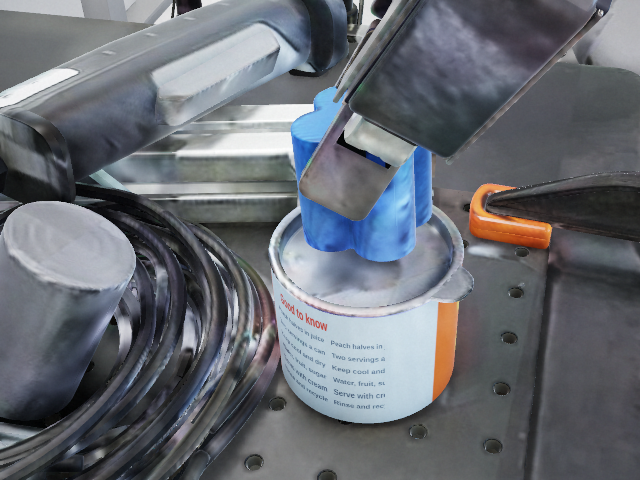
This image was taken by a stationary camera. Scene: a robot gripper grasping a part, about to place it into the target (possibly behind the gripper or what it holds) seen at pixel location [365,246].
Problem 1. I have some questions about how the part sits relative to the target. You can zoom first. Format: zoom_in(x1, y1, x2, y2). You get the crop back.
zoom_in(180, 80, 470, 370)
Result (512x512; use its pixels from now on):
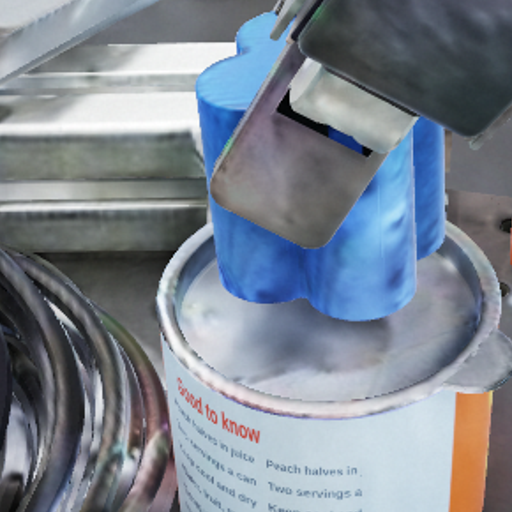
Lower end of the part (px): (333, 253)
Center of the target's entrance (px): (327, 293)
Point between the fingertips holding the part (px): (277, 152)
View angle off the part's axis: 55°
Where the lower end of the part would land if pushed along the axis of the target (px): (333, 292)
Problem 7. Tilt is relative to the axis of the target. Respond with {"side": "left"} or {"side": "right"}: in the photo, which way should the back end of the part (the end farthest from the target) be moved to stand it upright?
{"side": "right"}
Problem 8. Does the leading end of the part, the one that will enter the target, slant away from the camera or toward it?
toward
